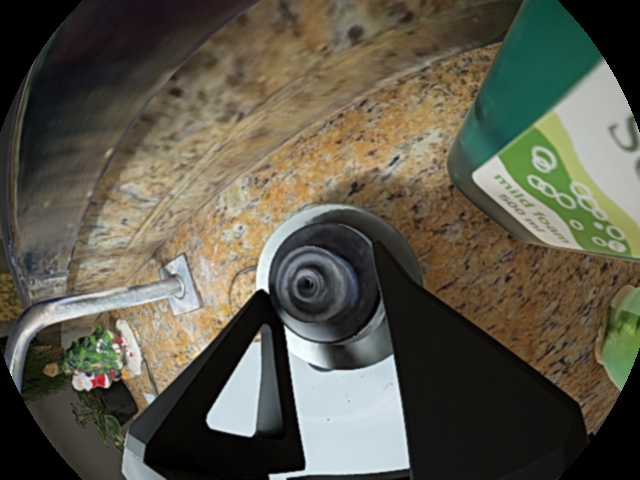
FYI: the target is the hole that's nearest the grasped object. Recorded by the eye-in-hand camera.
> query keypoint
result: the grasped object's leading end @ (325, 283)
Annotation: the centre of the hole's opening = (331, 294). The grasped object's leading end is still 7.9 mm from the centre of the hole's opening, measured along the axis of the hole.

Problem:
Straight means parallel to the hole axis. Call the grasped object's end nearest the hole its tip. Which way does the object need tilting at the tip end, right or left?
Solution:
Left
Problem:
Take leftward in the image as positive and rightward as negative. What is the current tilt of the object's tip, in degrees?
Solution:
-3.8°
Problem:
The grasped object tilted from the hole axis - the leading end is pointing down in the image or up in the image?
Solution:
down
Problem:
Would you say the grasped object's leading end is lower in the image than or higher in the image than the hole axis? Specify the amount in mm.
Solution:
higher, 7.1 mm
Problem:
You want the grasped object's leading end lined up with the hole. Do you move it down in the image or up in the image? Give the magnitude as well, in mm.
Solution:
down, 7.1 mm
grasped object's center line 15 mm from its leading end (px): (310, 284)
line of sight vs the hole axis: 22.3 degrees
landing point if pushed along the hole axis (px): (330, 279)
